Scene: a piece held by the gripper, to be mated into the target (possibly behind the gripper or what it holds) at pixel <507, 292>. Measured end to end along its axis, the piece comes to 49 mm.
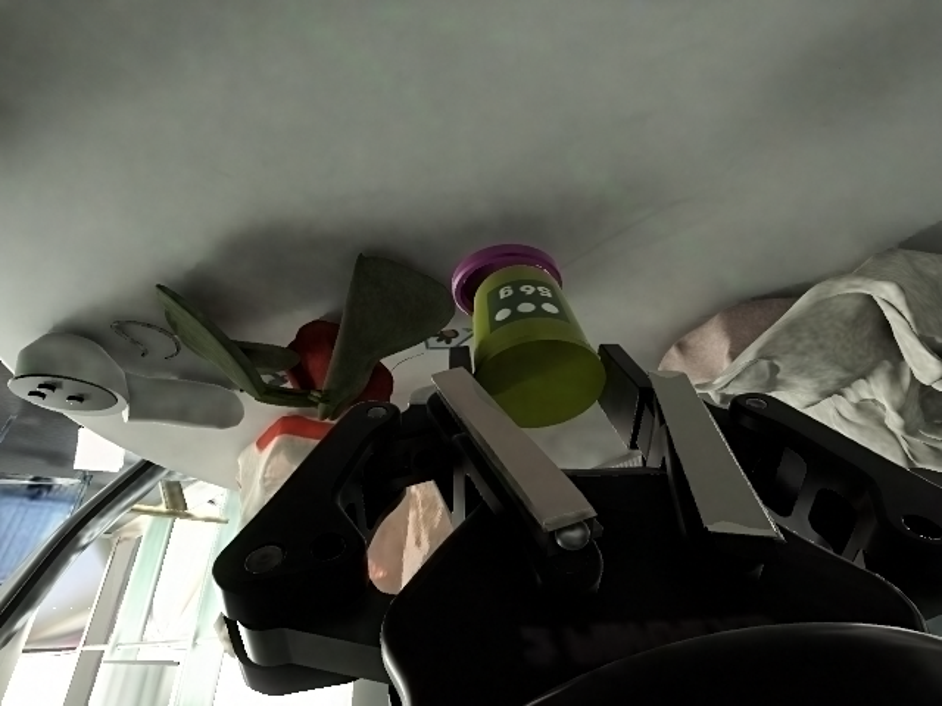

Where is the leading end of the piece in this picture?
(517, 300)
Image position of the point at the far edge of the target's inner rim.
(510, 319)
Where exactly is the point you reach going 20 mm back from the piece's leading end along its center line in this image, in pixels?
(522, 332)
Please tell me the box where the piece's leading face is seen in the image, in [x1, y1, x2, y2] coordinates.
[473, 263, 560, 332]
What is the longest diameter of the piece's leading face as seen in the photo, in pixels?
88
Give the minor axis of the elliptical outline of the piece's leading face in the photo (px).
68
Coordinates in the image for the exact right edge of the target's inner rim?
(554, 287)
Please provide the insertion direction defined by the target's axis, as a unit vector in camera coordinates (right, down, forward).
[-0.03, -0.86, 0.52]
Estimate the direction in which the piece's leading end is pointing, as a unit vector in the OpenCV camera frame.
[-0.04, -0.70, 0.71]
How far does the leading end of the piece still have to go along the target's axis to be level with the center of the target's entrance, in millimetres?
12.4 mm
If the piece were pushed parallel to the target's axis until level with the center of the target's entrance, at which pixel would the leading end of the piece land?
(514, 277)
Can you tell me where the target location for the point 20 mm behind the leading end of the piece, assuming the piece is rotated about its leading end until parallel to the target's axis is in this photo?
(521, 340)
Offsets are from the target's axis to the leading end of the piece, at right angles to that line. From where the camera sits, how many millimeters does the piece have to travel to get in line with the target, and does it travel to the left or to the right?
4.0 mm, to the left
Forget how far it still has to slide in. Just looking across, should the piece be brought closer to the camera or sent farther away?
farther away
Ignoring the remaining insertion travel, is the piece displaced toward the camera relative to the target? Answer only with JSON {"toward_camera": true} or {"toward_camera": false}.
{"toward_camera": true}
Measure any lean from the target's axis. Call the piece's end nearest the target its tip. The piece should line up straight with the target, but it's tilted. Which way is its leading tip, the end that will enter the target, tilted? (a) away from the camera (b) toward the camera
a
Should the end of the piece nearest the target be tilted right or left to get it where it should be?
right
